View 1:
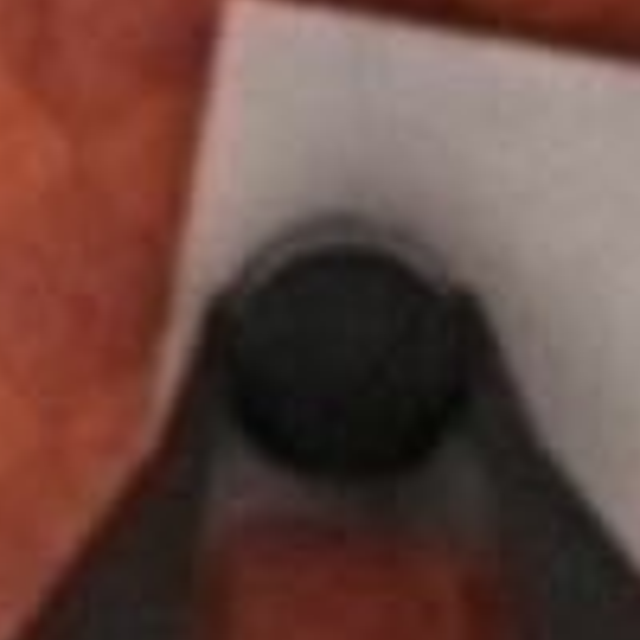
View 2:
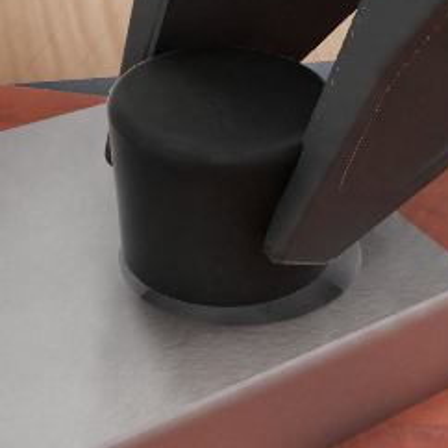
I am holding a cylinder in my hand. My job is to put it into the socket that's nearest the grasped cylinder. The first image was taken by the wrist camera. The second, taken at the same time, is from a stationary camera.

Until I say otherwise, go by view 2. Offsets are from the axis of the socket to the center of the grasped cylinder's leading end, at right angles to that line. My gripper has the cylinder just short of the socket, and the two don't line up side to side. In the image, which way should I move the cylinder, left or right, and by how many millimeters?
Right, 2 mm
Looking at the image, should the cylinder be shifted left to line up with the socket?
No
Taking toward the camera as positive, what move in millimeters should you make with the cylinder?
-1 mm
